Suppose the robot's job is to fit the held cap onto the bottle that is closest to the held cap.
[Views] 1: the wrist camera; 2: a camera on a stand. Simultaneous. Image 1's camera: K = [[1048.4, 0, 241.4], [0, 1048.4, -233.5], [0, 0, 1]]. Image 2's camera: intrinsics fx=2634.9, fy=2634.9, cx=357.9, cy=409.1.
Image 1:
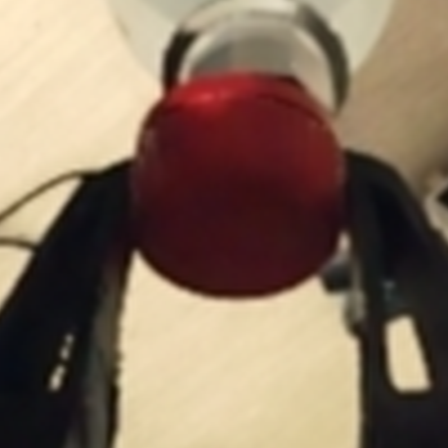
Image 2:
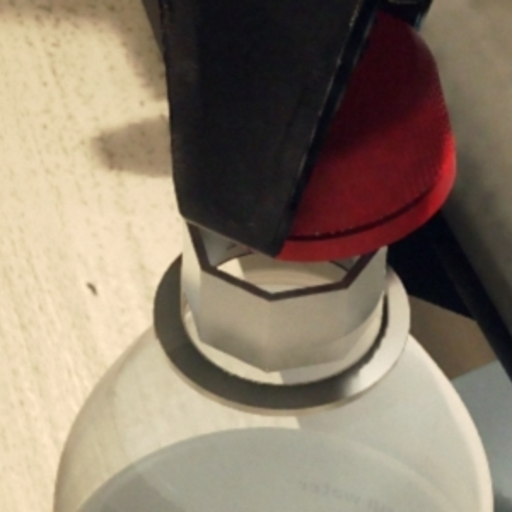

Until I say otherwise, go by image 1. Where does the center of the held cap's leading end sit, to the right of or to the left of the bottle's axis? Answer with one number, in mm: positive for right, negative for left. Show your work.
Leading end at (236, 144), bottle at (258, 138)
Gap along the axis ≈ 7.3 mm
Pushed straight on, it lands at (236, 114)
Its miss has a component of 20.9 px left
Scale that way ≈ 6.31 px/mm
Offset = 20.9 / 6.31 = 3.3 mm
Answer: -3.3
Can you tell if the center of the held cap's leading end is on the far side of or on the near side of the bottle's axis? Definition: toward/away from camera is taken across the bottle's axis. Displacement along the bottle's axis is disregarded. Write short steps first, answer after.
Image 1: leading end at (236, 144), bottle at (258, 138)
Image 2: leading end at (332, 180), bottle at (284, 225)
Let g be the gap along the axis, d the offset away from image 1's camera, and s the offset to the right in image 1
s ≈ -3.3 mm
In image 1 it looks 0.6 mm out along the axis: 0.61 g + 0.79 d + 0.01 s = 0.6
In image 2 it looks 5.7 mm across the axis (right is positive): -0.91 d - 0.41 s = 5.7
Solving: g = 7.2 mm, d = -4.8 mm
Answer: Near side
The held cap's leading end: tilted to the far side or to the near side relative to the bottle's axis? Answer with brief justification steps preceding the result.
Leading end at (236, 144)
10 mm back along its center line: (237, 202)
If it were straight, that would be at (237, 190)
The difference has a component of 13.3 px to the far side
At about 5.77 px/mm, that's 13.3 / 5.77 = 2.3 mm
Its tail end leans asin(2.3 / 10) = 13° that way, so its leading end points to the near side
Answer: Near side
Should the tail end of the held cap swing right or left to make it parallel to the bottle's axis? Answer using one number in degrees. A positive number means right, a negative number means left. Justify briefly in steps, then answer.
Leading end at (236, 144)
10 mm back along its center line: (237, 202)
If it were straight, that would be at (237, 190)
The difference has a component of 1.4 px left
At about 7.01 px/mm, that's 1.4 / 7.01 = 0.2 mm
Its tail end leans asin(0.2 / 10) = 1° that way, so its leading end points right
Answer: 1
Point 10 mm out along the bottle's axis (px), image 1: (260, 181)
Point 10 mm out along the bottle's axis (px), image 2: (285, 168)
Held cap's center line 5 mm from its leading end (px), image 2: (325, 148)
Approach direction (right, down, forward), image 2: [-0.04, 0.64, 0.77]
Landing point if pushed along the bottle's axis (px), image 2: (330, 221)
